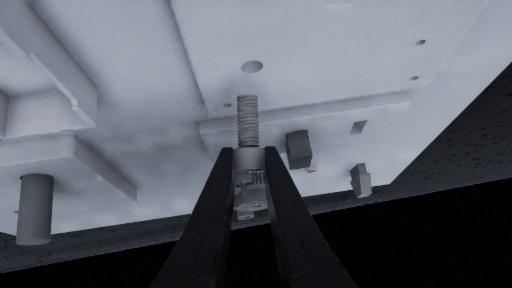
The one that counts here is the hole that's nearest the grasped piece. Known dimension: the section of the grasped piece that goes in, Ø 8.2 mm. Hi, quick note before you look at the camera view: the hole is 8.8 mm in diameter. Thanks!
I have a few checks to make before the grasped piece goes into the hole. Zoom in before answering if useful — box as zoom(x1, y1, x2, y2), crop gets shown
zoom(170, 20, 340, 190)
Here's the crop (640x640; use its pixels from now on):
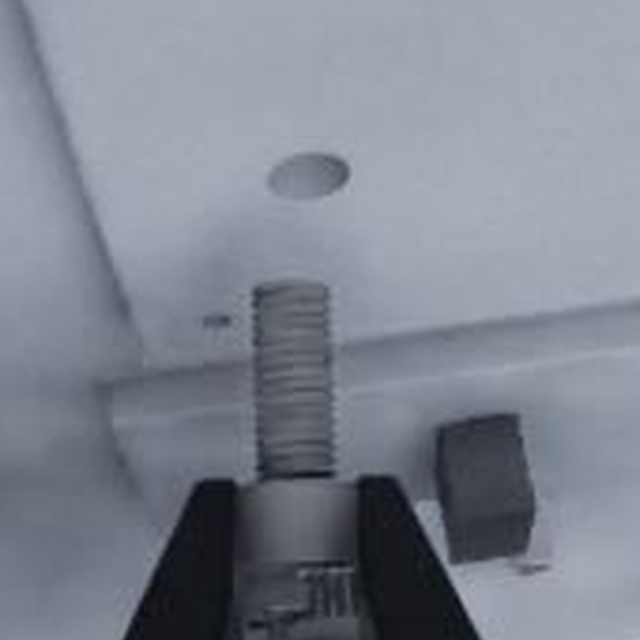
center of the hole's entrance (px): [308, 178]
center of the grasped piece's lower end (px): [291, 289]
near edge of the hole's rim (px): [305, 155]
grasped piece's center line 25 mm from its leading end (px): [297, 534]
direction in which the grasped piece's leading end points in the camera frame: [-0.03, -0.99, 0.13]
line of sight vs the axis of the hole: 57°
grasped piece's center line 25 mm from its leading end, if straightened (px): [326, 517]

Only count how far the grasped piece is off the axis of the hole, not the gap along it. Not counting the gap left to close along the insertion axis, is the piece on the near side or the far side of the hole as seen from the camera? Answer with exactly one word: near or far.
near

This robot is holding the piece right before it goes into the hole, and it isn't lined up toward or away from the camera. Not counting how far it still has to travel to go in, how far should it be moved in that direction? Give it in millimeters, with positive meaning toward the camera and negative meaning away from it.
-3.2 mm

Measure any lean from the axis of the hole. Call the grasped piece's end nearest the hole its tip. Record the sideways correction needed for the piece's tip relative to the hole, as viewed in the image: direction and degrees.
Left, 7°

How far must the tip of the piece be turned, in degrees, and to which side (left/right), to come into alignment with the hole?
7 degrees, left

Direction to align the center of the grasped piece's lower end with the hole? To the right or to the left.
right

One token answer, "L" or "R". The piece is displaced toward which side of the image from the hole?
L

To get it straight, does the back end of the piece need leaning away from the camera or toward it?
Toward the camera

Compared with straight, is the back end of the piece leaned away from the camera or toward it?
Away from the camera
